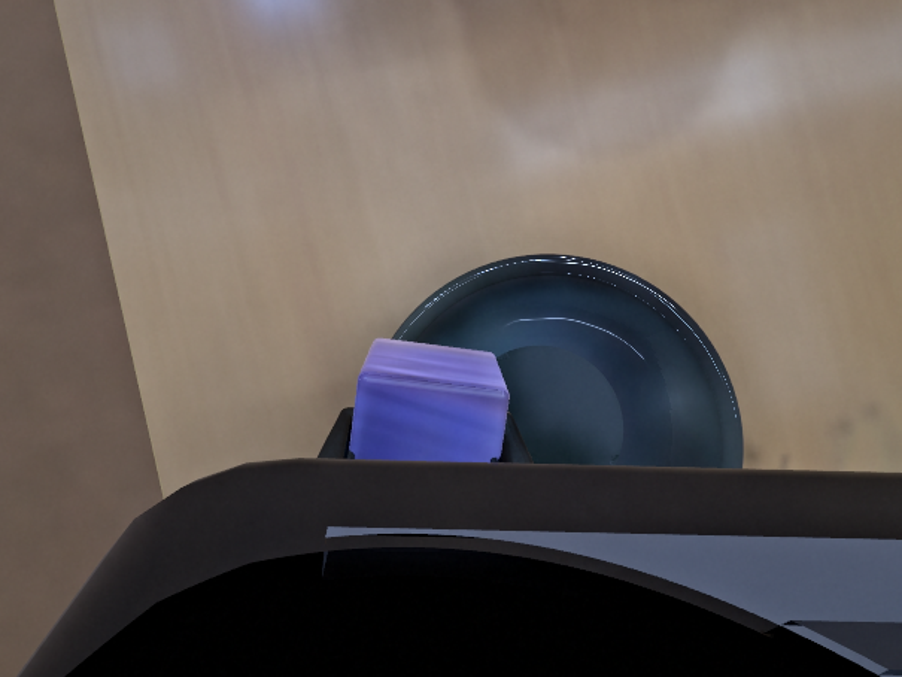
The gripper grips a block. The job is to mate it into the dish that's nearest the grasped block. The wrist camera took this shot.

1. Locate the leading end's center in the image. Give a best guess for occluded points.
[425, 412]
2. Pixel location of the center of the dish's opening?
[550, 446]
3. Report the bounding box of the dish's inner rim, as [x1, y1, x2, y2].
[380, 275, 721, 618]
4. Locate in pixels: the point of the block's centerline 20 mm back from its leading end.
[424, 448]
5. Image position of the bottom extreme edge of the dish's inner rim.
[550, 619]
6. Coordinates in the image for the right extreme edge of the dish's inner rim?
[722, 446]
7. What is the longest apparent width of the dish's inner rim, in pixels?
346 px
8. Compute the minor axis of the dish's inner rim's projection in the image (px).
337 px
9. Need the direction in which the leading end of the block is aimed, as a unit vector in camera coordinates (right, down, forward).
[-0.01, -0.11, 0.99]
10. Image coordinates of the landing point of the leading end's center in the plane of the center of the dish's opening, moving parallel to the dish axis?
[427, 401]
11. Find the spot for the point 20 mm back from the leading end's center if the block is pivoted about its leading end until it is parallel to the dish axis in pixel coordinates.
[421, 434]
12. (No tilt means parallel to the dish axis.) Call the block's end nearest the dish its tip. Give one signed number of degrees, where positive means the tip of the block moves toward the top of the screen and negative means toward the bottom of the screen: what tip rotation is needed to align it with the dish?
-8
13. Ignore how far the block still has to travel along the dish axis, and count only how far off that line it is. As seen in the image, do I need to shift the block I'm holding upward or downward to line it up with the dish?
downward
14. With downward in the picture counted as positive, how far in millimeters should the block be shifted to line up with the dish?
+11 mm
